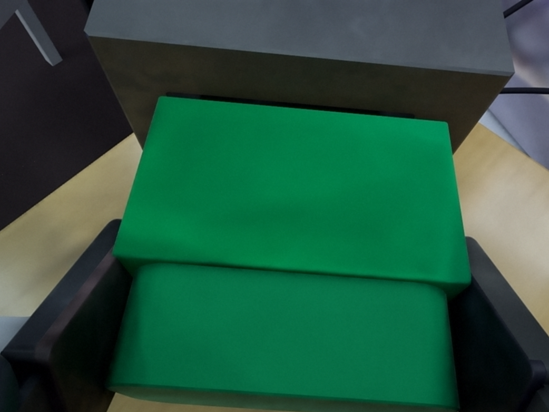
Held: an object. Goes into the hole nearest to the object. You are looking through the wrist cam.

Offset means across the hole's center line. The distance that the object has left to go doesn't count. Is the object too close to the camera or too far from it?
Too close
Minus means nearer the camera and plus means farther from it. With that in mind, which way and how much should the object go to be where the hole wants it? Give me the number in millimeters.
+13.8 mm
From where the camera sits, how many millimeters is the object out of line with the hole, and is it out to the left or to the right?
3.2 mm, to the right
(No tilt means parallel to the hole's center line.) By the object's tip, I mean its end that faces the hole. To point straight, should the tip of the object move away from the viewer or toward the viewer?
toward
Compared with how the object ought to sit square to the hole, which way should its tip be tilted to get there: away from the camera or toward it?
Toward it
